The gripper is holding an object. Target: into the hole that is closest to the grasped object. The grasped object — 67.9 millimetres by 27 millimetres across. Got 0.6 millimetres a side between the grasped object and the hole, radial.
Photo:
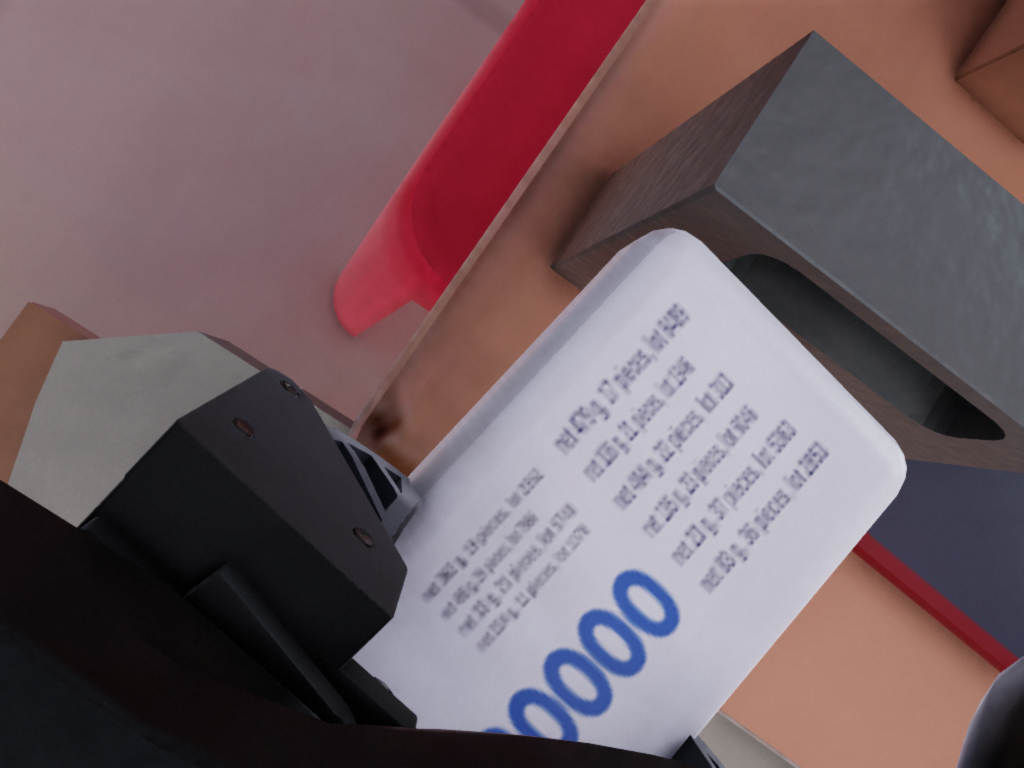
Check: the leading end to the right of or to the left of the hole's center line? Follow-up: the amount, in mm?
left, 14.2 mm
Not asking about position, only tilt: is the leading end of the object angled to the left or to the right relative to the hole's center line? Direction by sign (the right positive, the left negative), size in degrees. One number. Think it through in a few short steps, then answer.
Leading end at (779, 342)
50 mm back along its center line: (606, 538)
If it were straight, that would be at (641, 565)
The difference has a component of 42.4 px to the left
At about 5.53 px/mm, that's 42.4 / 5.53 = 7.7 mm
Its rear end leans asin(7.7 / 50) = 9° that way, so its leading end points to the right
Answer: 9
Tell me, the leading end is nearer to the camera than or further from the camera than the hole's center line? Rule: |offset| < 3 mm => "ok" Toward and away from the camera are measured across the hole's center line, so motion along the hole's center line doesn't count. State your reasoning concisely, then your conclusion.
Leading end at (779, 342), hole at (859, 351)
Gap along the axis ≈ 15.1 mm
Pushed straight in, it lands at (819, 278)
Its miss has a component of 45.8 px nearer to the camera
Scale that way ≈ 1.77 px/mm
Offset = 45.8 / 1.77 = 25.9 mm
Answer: nearer
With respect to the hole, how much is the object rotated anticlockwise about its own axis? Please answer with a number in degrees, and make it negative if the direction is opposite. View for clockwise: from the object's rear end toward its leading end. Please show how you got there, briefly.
Across its leading end, its midline runs from (668, 229) to (885, 450)
Matched to the hole, that would run from (670, 228) to (882, 450)
So it's rolled about 2° anticlockwise
Answer: 2
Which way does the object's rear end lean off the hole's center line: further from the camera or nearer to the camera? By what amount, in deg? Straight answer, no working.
nearer, 4°
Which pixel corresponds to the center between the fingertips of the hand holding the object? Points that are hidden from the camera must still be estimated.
(521, 615)
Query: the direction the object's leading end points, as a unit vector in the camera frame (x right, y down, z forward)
[0.67, -0.72, 0.14]
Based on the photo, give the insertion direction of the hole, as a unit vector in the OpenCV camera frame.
[0.55, -0.83, 0.12]
